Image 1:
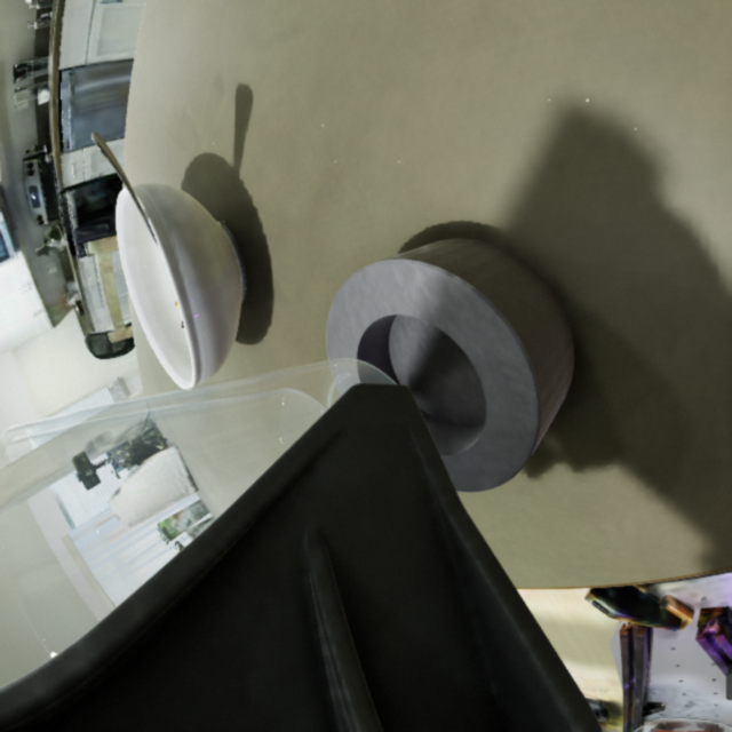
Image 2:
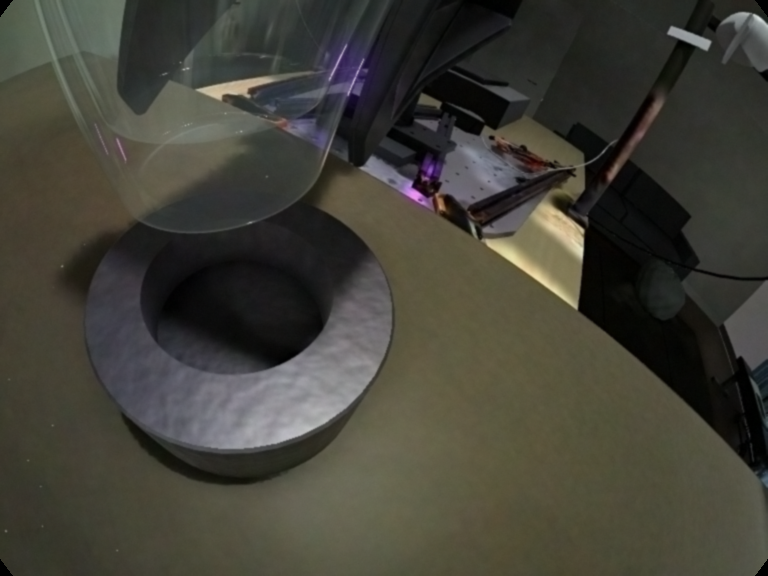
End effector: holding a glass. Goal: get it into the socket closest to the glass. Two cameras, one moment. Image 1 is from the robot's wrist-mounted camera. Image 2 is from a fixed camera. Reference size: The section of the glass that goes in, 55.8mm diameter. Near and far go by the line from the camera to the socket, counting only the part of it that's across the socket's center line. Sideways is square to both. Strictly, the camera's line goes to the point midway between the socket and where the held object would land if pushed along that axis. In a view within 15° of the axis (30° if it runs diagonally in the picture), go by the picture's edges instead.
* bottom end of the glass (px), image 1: (372, 439)
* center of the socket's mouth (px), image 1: (414, 390)
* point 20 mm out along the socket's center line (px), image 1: (378, 418)
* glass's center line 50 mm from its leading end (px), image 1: (212, 528)
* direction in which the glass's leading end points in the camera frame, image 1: [0.74, -0.33, 0.59]
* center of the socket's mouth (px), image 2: (235, 281)
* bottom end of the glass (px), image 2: (219, 161)
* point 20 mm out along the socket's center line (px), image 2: (233, 226)
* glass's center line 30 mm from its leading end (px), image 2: (215, 35)
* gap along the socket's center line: 32.5 mm
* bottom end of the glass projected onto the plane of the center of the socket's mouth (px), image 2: (222, 258)
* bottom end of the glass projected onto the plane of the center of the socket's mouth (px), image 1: (435, 387)
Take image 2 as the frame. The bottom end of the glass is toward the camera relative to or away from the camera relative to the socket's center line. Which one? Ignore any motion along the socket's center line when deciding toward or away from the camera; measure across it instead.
away
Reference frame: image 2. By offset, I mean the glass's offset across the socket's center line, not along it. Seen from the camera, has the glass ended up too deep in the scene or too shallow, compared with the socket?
Too deep
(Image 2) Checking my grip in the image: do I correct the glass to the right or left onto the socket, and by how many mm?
Right, 3.5 mm
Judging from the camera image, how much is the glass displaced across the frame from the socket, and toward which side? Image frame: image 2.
3.5 mm toward the left
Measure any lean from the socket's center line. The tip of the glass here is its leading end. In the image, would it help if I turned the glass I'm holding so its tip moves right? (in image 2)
No
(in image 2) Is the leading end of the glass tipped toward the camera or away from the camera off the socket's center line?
away
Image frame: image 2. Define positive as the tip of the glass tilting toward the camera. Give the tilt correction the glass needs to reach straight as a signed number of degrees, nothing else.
5
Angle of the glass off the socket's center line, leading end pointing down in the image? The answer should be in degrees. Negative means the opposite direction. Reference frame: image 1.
7
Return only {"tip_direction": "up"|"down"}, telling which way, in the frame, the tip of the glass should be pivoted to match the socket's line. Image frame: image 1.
{"tip_direction": "up"}
